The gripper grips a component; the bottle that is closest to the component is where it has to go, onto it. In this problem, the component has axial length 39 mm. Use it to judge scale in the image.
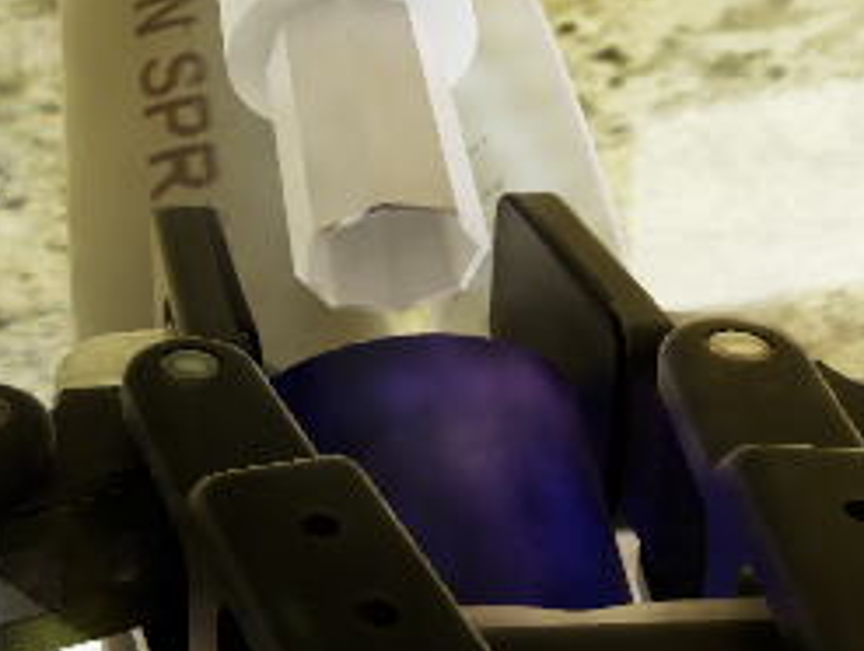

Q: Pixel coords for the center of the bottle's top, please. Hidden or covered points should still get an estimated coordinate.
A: [391, 260]

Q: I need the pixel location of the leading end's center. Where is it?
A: [400, 425]

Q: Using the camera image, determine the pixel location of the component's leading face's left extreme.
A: [232, 450]

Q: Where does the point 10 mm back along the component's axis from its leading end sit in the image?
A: [418, 514]

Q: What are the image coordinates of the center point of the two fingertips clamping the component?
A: [351, 269]

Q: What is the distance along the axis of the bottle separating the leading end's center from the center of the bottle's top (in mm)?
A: 29.5 mm

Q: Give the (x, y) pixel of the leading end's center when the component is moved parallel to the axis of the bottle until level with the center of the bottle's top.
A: [358, 202]

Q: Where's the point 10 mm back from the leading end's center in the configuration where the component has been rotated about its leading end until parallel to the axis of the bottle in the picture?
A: [416, 515]

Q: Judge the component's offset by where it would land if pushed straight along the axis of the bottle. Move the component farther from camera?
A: Yes

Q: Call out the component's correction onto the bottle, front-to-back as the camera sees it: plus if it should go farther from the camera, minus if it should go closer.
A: +12.7 mm

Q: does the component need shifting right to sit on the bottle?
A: yes

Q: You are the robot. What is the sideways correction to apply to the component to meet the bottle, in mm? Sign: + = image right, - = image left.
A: +2.5 mm
